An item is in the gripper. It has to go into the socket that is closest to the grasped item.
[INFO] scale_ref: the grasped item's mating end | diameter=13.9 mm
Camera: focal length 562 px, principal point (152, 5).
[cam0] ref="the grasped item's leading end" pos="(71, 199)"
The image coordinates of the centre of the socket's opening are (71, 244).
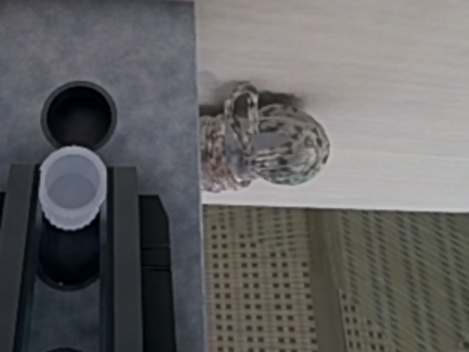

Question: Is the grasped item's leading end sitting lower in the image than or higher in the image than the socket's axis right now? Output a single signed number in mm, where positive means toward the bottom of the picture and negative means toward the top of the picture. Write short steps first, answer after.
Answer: Leading end at (71, 199), socket at (71, 244)
Gap along the axis ≈ 9.9 mm
Pushed straight in, it lands at (73, 205)
Its miss has a component of 39.4 px toward the top of the picture
Scale that way ≈ 4.3 px/mm
Offset = 39.4 / 4.3 = 9.2 mm
Answer: -9.2
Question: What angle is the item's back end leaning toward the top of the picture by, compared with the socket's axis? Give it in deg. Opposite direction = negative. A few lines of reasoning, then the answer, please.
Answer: Leading end at (71, 199)
10 mm back along its center line: (72, 189)
If it were straight, that would be at (69, 193)
The difference has a component of 4.5 px toward the top of the picture
At about 4.72 px/mm, that's 4.5 / 4.72 = 1.0 mm
Its back end leans asin(1.0 / 10) = 6° that way, so its leading end points toward the bottom of the picture
Answer: 6
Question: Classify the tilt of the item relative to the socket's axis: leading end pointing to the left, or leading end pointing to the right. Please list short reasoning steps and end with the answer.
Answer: Leading end at (71, 199)
10 mm back along its center line: (72, 189)
If it were straight, that would be at (69, 193)
The difference has a component of 2.6 px to the right
At about 4.55 px/mm, that's 2.6 / 4.55 = 0.6 mm
Its back end leans asin(0.6 / 10) = 3° that way, so its leading end points to the left
Answer: left
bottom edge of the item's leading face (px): (69, 231)
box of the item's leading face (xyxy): [41, 170, 101, 231]
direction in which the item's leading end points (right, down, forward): [-0.14, 0.53, 0.84]
